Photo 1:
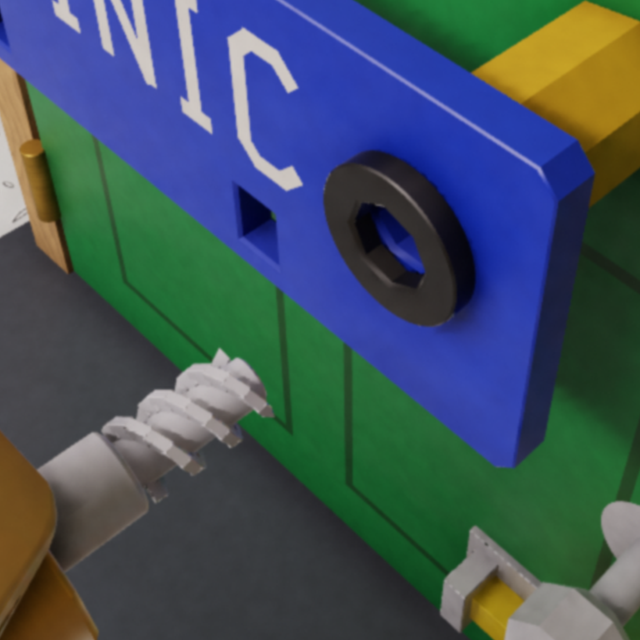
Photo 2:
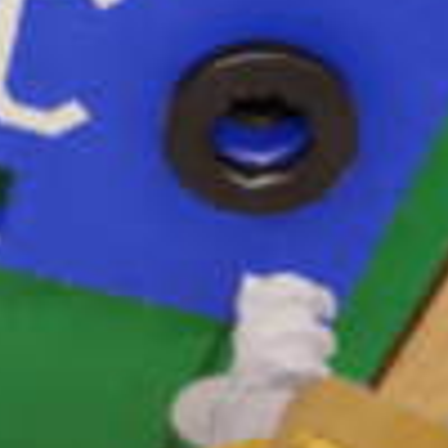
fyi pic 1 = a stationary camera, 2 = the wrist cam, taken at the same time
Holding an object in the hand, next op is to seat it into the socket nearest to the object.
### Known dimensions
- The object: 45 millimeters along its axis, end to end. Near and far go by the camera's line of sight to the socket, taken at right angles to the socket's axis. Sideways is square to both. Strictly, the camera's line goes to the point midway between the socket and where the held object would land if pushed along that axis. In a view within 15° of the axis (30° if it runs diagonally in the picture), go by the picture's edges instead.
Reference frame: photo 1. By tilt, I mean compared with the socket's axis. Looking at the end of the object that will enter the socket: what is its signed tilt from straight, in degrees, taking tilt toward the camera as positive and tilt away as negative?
5.2°
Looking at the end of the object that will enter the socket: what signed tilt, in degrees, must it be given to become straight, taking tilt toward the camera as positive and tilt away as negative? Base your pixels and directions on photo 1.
-5.2°
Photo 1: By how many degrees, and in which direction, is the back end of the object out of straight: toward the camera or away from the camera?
5.2°, away from the camera
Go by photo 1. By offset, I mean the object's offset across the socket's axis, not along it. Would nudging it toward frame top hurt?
No
